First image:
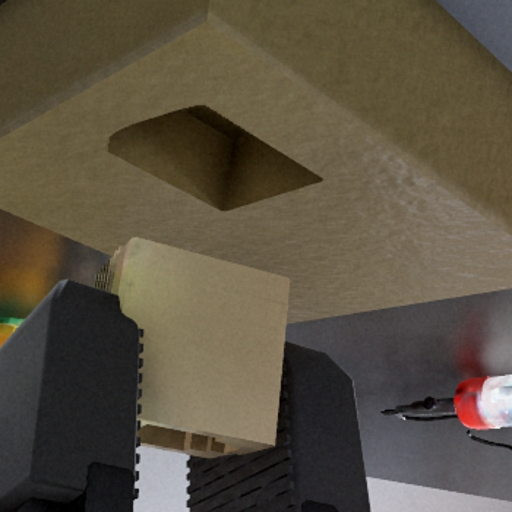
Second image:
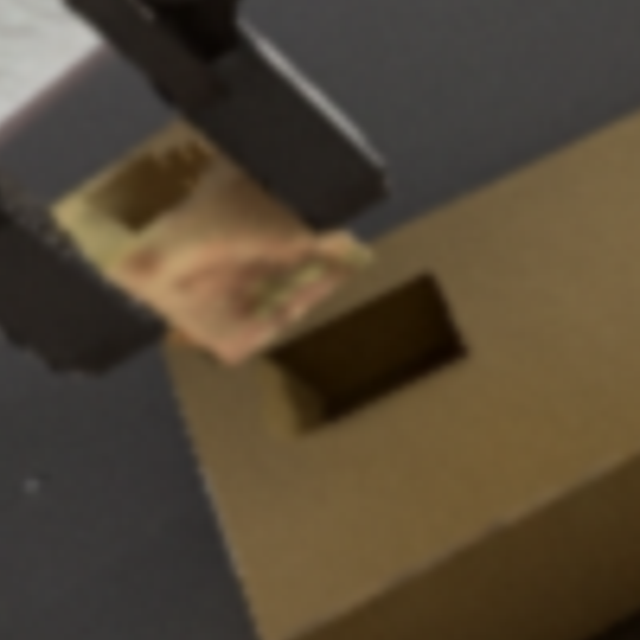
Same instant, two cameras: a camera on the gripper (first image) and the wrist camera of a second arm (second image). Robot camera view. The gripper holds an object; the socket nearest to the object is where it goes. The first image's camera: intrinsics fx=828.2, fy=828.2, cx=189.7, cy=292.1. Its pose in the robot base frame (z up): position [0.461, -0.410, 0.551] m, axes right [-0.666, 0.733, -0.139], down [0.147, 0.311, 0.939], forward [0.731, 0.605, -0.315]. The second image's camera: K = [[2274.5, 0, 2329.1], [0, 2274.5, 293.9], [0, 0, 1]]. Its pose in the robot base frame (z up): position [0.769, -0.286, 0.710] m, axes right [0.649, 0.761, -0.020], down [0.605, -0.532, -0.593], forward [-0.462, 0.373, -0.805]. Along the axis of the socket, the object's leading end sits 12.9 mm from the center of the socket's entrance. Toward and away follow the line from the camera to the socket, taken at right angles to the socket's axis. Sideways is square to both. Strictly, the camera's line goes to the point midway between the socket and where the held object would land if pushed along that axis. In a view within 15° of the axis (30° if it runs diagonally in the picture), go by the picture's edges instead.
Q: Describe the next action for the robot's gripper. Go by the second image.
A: Roll the object 21° clockwise, as seen from its back end. Then slide it straight in.

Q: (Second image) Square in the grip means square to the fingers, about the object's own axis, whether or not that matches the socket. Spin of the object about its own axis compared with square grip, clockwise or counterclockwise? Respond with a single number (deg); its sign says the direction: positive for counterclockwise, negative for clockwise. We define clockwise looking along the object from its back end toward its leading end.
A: 9
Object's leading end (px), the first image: (187, 278)
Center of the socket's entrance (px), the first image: (209, 161)
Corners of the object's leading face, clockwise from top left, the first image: (127, 234), (292, 278), (235, 314), (90, 278)
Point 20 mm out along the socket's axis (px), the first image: (181, 348)
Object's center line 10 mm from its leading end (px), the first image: (173, 377)
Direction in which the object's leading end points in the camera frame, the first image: [0.12, -0.93, 0.34]
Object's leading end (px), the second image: (264, 290)
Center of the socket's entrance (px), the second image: (356, 358)
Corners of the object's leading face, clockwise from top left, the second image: (151, 324), (299, 214), (374, 257), (227, 371)
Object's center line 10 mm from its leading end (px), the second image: (188, 230)
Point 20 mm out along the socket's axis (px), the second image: (214, 245)
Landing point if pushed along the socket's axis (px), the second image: (353, 361)
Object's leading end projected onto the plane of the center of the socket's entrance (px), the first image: (204, 161)

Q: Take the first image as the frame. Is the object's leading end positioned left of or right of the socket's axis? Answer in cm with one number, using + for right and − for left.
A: 0.0

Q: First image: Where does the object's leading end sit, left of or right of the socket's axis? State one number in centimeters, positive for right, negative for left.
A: 0.0
